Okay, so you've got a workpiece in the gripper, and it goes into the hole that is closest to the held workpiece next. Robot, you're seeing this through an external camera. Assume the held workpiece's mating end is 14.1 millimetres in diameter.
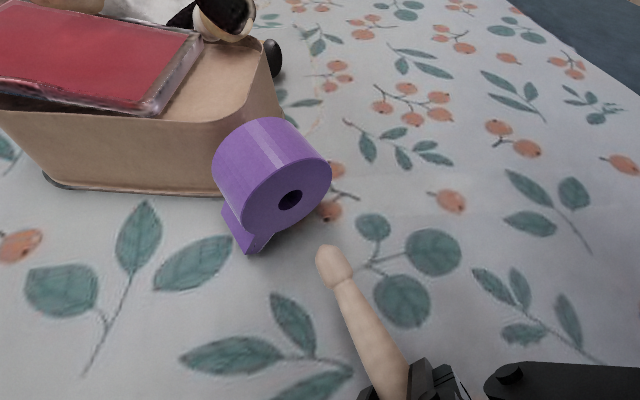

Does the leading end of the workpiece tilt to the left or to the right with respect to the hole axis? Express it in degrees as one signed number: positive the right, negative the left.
+8
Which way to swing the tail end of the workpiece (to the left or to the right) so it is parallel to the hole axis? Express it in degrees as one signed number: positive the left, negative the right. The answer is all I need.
-8
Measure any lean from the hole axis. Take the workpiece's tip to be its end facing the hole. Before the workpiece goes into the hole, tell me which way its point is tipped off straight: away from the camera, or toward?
Toward
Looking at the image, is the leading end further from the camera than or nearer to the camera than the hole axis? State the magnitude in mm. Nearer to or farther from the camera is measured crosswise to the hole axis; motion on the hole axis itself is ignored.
4.7 mm nearer
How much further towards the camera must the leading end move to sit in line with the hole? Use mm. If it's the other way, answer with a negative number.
-4.7
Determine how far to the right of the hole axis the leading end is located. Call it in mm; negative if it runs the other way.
-1.2
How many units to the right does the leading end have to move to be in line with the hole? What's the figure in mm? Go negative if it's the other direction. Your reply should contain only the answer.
+1.2
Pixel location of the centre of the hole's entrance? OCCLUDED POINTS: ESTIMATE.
(290, 200)
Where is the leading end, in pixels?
(322, 245)
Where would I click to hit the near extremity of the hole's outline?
(286, 194)
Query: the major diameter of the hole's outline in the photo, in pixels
29
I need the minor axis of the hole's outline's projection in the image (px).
14
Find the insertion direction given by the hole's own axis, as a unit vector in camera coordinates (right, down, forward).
[-0.58, -0.69, 0.43]
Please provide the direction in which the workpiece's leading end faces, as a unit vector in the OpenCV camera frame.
[-0.46, -0.78, 0.41]
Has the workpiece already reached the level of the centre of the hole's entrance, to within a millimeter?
no
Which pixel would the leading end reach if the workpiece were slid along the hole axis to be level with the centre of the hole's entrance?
(286, 198)
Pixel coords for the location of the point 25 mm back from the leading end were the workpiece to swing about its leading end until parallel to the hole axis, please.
(356, 292)
